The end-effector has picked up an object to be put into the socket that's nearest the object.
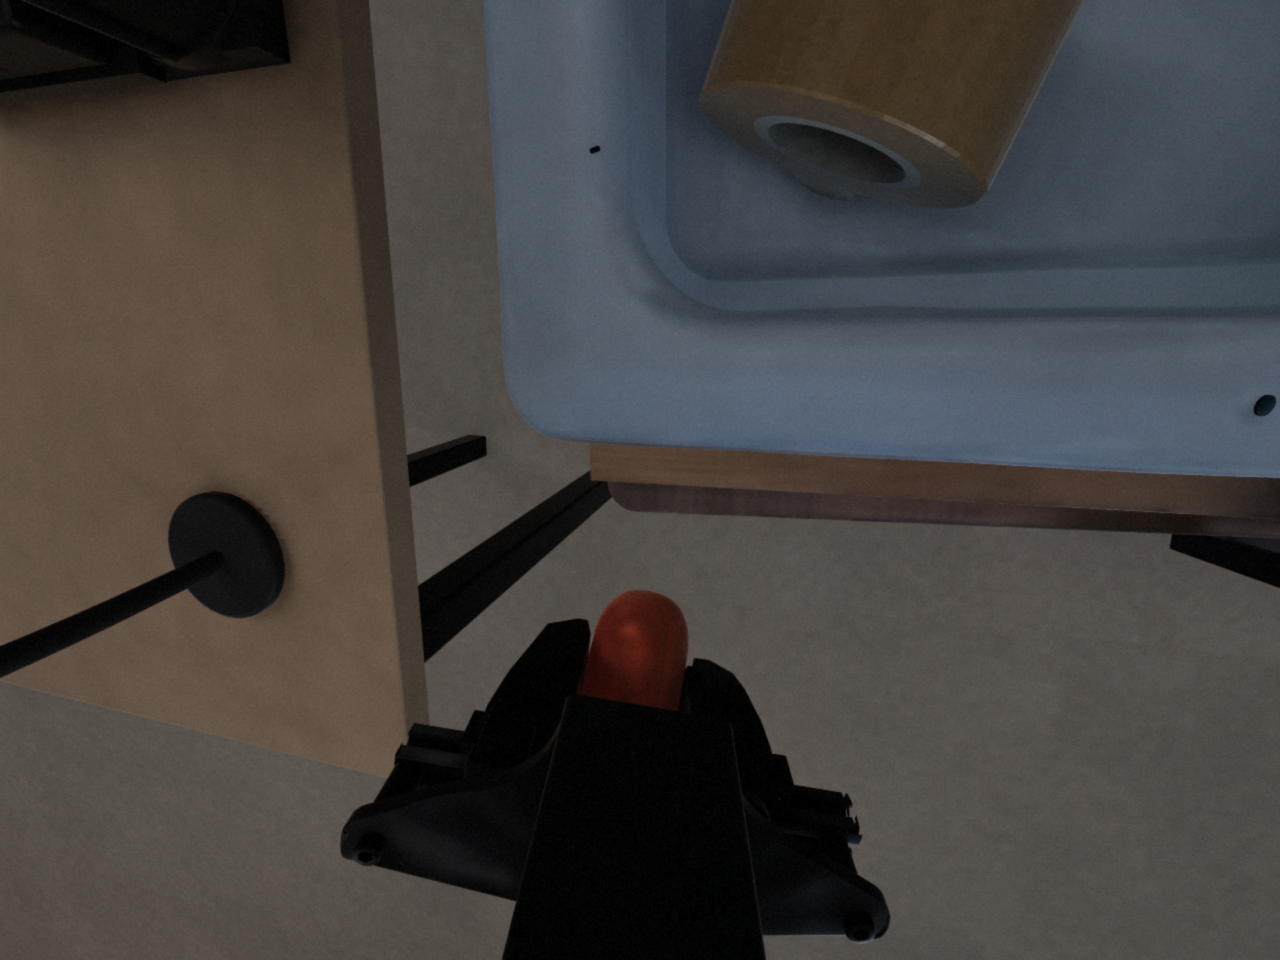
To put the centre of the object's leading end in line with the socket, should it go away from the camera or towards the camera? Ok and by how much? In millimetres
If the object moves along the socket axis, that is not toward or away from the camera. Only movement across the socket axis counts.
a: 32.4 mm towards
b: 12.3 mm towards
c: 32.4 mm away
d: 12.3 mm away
b

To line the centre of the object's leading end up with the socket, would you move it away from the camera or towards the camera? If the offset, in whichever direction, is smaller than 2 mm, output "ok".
towards

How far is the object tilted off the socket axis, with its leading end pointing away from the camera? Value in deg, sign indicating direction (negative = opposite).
22

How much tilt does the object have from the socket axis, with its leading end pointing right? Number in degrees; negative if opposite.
-12

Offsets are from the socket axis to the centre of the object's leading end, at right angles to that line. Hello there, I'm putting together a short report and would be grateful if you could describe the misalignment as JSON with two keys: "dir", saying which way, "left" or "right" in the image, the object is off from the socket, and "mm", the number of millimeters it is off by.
{"dir": "left", "mm": 1.0}

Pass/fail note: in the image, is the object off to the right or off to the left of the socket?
Off to the left

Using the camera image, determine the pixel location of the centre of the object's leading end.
(650, 591)

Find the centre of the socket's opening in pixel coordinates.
(835, 154)

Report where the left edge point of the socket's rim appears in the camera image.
(767, 131)

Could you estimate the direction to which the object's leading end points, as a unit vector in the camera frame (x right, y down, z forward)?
[0.18, -0.98, 0.07]

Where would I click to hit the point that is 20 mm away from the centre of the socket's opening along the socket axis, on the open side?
(793, 256)

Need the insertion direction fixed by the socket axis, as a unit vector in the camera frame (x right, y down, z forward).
[0.33, -0.88, -0.33]

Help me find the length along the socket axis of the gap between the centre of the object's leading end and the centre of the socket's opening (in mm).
112.9

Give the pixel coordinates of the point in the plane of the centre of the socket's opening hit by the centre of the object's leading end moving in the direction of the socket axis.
(825, 167)
